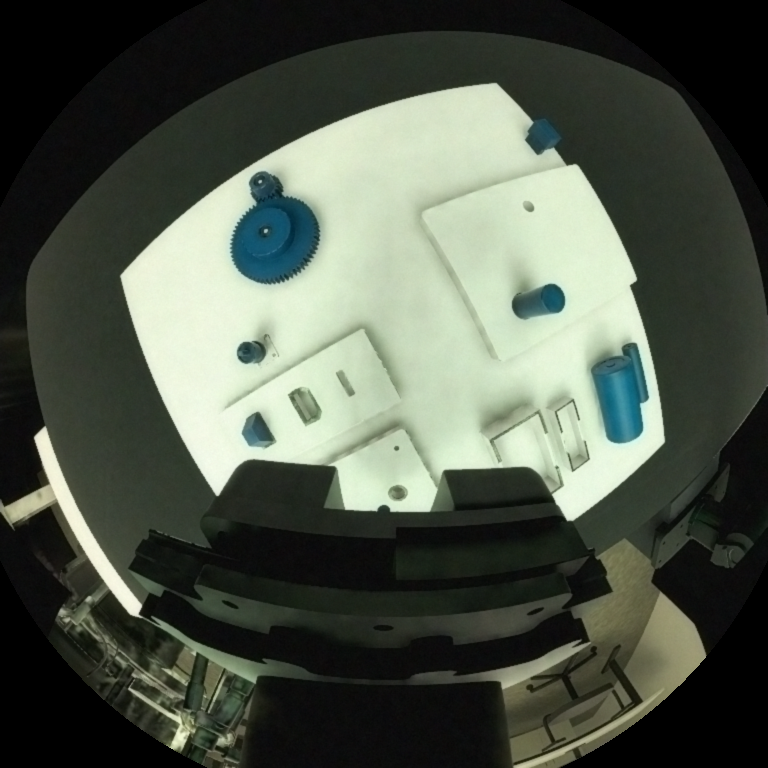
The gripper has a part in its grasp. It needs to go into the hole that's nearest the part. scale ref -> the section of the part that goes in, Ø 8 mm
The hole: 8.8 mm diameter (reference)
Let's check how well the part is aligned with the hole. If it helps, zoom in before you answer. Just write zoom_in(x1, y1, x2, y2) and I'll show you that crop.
zoom_in(340, 440, 440, 540)
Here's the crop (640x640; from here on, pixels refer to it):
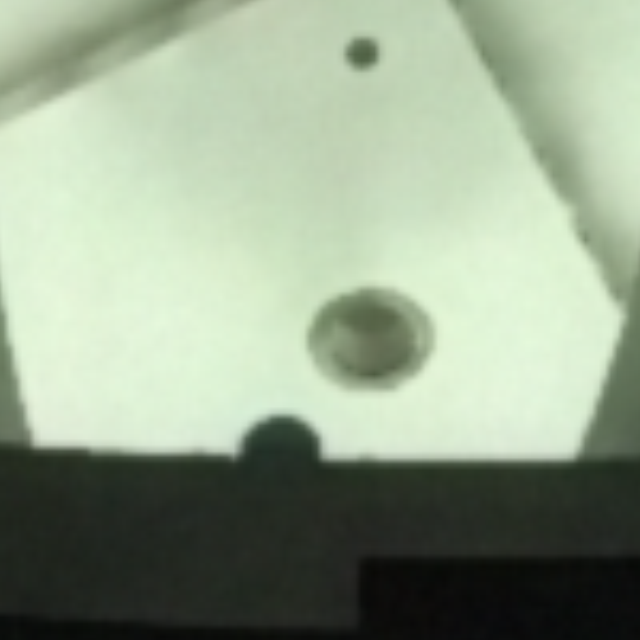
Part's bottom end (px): [280, 450]
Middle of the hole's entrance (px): [372, 340]
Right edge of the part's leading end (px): [322, 448]
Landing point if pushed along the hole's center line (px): [279, 364]
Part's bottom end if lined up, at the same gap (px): [382, 425]
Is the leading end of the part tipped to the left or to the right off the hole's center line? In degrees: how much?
Hard to tell from this view: probably between 22 degrees left and 19 degrees right. I'd look again from closer, or from another side.
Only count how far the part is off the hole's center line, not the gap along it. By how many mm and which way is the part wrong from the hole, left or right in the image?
10 mm left
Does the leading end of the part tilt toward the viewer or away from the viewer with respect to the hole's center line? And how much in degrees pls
Unclear from this view: probably between 28 degrees toward and 14 degrees away. A closer look or another angle would help.
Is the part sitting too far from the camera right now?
Yes
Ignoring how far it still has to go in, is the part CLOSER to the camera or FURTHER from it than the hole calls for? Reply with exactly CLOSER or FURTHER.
FURTHER
